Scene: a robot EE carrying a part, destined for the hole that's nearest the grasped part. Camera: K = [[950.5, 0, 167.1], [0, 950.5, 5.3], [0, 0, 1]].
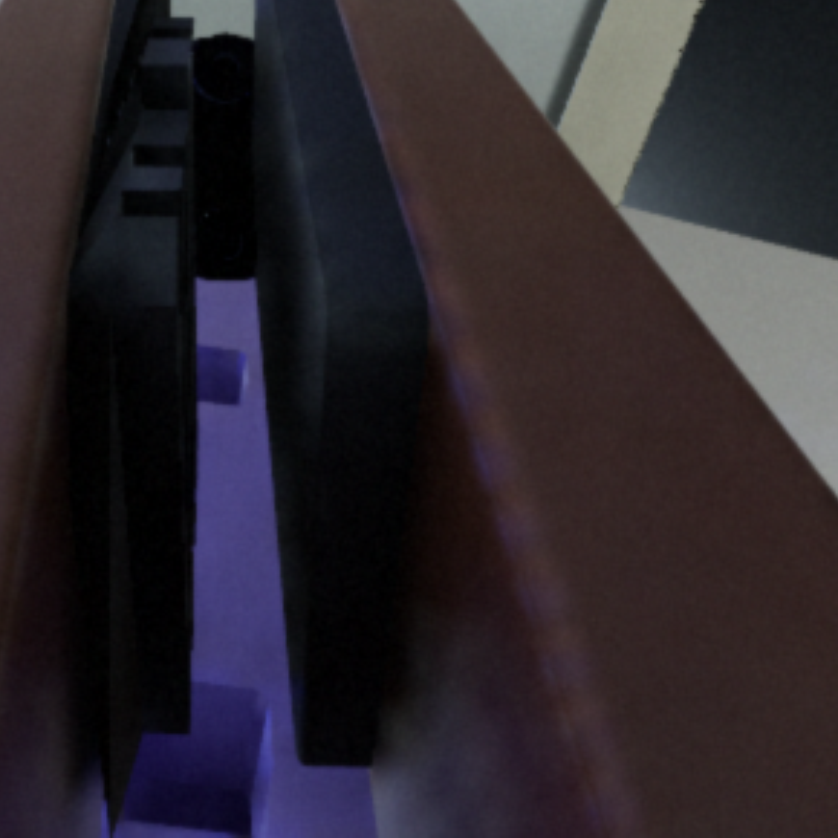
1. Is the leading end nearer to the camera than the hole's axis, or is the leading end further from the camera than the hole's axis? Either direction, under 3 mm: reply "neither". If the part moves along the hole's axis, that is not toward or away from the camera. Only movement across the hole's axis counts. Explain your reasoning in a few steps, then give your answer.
Leading end at (227, 281), hole at (196, 750)
Gap along the axis ≈ 34.8 mm
Pushed straight in, it lands at (167, 676)
Its miss has a component of 64.8 px further from the camera
Scale that way ≈ 12.62 px/mm
Offset = 64.8 / 12.62 = 5.1 mm
Final answer: further
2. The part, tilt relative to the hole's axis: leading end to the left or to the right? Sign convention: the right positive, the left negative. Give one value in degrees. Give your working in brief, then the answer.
Leading end at (227, 281)
10 mm back along its center line: (225, 135)
If it were straight, that would be at (247, 147)
The difference has a component of 25.9 px to the left
At about 14.56 px/mm, that's 25.9 / 14.56 = 1.8 mm
Its back end leans asin(1.8 / 10) = 10° that way, so its leading end points to the right
Final answer: 10
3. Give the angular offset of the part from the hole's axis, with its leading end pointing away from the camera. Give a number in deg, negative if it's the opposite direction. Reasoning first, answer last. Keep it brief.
If it were straight, the part would be seen about 60° from end-on
It's seen about 86° from end-on
Its back end leans 86 - 60 = 26° further from the camera, so its leading end points nearer to the camera
Final answer: -26
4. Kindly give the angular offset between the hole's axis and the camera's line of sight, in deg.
38°
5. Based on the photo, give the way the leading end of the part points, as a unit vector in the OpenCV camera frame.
[0.00, 0.98, -0.21]
